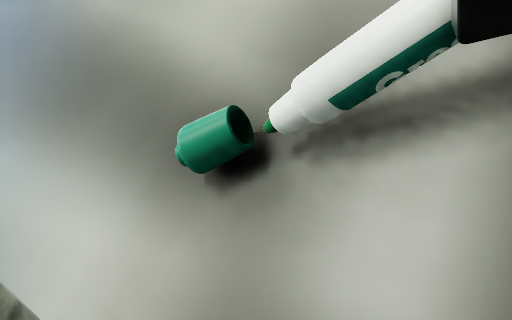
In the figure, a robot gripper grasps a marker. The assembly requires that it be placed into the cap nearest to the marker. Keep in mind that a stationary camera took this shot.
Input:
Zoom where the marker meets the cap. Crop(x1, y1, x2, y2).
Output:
crop(210, 20, 440, 250)
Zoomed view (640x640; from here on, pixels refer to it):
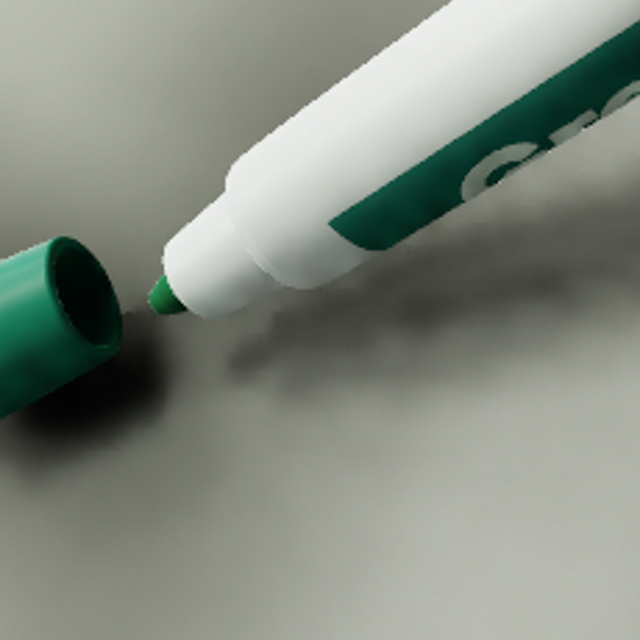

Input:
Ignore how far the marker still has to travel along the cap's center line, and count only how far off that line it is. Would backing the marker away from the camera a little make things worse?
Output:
No

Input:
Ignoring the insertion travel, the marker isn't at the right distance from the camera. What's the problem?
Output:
It's too close to the camera.

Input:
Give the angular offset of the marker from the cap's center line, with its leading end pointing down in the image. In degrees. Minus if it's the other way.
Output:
8

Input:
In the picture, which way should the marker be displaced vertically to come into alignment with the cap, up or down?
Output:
Up

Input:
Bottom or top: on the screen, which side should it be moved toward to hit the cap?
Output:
top

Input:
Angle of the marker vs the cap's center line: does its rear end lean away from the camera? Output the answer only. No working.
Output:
no

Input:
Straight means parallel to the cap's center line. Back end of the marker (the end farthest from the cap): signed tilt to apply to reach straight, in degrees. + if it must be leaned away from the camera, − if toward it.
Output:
11°

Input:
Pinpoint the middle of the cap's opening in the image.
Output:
[86, 296]

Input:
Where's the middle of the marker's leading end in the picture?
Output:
[157, 304]

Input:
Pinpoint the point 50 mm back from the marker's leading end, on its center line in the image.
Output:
[481, 89]

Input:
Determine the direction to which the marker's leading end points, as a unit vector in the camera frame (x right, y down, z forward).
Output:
[-0.65, 0.40, 0.65]

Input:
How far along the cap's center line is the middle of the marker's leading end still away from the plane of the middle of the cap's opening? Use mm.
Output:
10.3 mm

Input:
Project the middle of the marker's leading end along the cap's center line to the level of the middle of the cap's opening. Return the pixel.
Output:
[90, 333]

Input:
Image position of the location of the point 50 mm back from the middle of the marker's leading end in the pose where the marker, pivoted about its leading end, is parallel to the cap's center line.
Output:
[539, 137]
